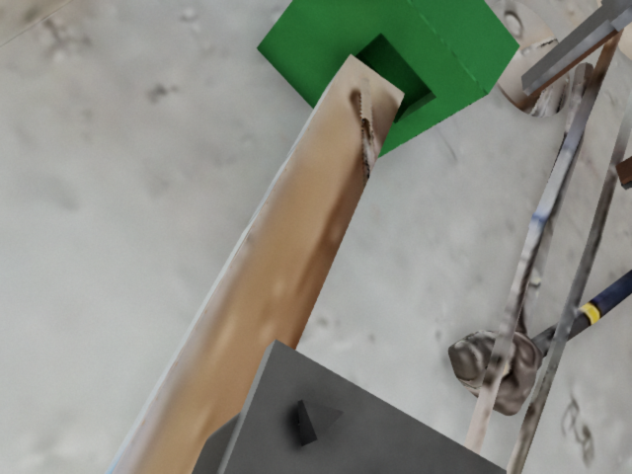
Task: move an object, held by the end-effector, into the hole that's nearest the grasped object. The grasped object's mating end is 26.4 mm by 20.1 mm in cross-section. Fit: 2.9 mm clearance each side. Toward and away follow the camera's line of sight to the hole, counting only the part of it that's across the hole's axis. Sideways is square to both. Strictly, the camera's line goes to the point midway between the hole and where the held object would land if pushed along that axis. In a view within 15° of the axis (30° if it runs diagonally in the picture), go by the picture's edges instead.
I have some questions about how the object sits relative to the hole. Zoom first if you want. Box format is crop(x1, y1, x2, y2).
crop(190, 0, 530, 340)
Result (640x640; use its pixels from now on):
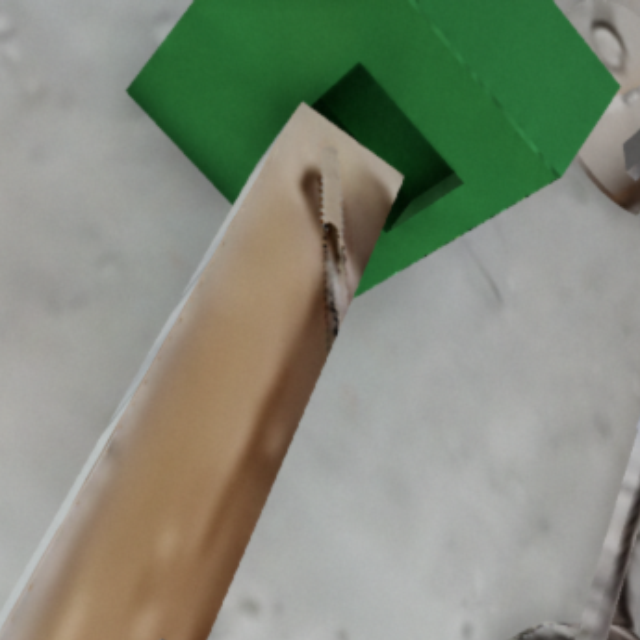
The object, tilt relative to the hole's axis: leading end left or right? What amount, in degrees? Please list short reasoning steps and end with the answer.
Leading end at (329, 168)
50 mm back along its center line: (241, 325)
If it were straight, that would be at (201, 317)
The difference has a component of 36.0 px right
At about 5.39 px/mm, that's 36.0 / 5.39 = 6.7 mm
Its tail end leans asin(6.7 / 50) = 8° that way, so its leading end points left
Final answer: 8° left
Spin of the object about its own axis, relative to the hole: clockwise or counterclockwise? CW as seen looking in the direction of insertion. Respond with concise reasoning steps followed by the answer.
Across its leading end, its midline runs from (280, 131) to (378, 204)
Matched to the hole, that would run from (285, 126) to (373, 209)
So it's rolled about 8° counterclockwise
Final answer: Counterclockwise
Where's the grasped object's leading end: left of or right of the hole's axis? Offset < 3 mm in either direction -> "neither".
Left
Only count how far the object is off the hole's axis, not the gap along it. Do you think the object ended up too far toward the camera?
No
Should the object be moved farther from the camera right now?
No
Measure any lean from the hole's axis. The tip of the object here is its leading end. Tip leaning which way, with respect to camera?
Away from the camera.
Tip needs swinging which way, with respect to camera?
Toward the camera.
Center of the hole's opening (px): (373, 153)
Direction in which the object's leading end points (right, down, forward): [0.38, -0.73, 0.56]
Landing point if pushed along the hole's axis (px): (344, 151)
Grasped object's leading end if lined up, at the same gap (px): (358, 171)
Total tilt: 10°
